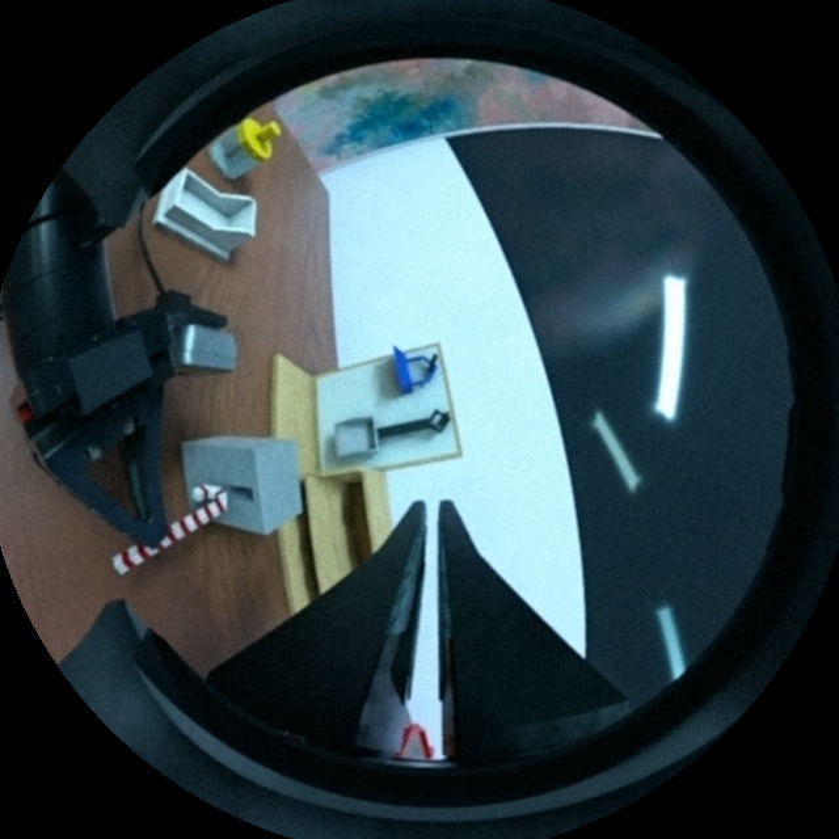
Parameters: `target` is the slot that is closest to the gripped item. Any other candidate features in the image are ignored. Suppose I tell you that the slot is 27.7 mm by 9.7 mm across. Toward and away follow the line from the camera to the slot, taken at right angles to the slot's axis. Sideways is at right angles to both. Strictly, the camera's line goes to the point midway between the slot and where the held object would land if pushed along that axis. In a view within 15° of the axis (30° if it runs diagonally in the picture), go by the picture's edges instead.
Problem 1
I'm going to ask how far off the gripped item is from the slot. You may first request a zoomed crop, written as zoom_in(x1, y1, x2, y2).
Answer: zoom_in(130, 440, 270, 580)
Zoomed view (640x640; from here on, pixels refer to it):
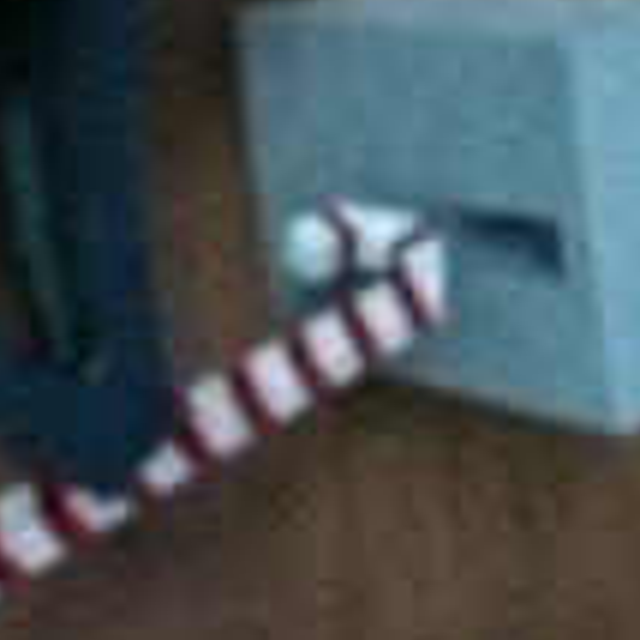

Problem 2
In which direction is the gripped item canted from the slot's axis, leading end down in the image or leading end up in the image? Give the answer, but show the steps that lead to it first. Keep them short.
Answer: Leading end at (422, 243)
50 mm back along its center line: (182, 372)
If it were straight, that would be at (172, 336)
The difference has a component of 36.9 px down in the image
At about 7.93 px/mm, that's 36.9 / 7.93 = 4.7 mm
Its back end leans asin(4.7 / 50) = 5° that way, so its leading end points up in the image
=> Up

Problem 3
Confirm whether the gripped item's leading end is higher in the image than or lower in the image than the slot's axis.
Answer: Higher

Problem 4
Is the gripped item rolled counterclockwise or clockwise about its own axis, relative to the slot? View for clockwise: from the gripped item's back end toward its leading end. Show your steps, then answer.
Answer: Across its leading end, its midline runs from (399, 225) to (445, 262)
Matched to the slot, that would run from (399, 239) to (445, 248)
So it's rolled about 25° clockwise
=> Clockwise

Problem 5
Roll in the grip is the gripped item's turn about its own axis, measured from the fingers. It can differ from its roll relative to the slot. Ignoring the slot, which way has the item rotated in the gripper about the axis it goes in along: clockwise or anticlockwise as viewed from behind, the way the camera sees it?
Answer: clockwise

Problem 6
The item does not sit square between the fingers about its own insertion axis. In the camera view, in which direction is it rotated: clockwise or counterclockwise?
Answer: Clockwise

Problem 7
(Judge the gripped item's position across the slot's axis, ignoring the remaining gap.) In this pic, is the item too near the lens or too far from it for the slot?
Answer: Too far

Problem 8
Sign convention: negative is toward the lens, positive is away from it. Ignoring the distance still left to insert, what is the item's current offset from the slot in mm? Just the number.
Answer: 13.8
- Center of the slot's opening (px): (496, 241)
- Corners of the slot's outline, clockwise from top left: (431, 199), (559, 221), (567, 286), (439, 260)
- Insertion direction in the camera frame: [0.16, -0.06, 0.98]
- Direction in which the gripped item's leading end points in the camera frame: [0.16, -0.16, 0.97]
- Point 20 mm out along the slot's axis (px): (405, 277)
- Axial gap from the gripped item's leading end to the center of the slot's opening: 3.1 mm
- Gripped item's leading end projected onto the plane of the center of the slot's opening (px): (435, 238)
